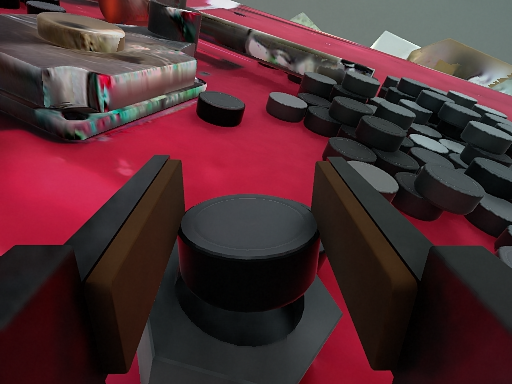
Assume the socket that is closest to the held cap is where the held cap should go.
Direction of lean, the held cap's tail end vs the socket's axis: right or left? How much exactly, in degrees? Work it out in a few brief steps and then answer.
Bottom at (248, 267)
10 mm back along its center line: (249, 233)
If it were straight, that would be at (258, 239)
The difference has a component of 11.2 px left
At about 4.06 px/mm, that's 11.2 / 4.06 = 2.8 mm
Its tail end leans asin(2.8 / 10) = 16° that way, so its bottom points right
=> Left, 16°
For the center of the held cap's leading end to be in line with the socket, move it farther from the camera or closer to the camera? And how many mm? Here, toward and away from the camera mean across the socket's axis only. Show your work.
Bottom at (248, 267), socket at (241, 283)
Gap along the axis ≈ 6.2 mm
Pushed straight in, it lands at (243, 283)
Its miss has a component of 1.0 px farther from the camera
Scale that way ≈ 2.82 px/mm
Offset = 1.0 / 2.82 = 0.4 mm
=> Closer, 0.4 mm
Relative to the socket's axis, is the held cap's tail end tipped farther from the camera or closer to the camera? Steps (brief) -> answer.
Bottom at (248, 267)
10 mm back along its center line: (249, 233)
If it were straight, that would be at (258, 239)
The difference has a component of 3.4 px farther from the camera
At about 2.58 px/mm, that's 3.4 / 2.58 = 1.3 mm
Its tail end leans asin(1.3 / 10) = 7° that way, so its bottom points closer to the camera
=> Farther
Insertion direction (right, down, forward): [-0.26, 0.81, 0.53]
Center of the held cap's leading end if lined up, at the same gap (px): (247, 267)
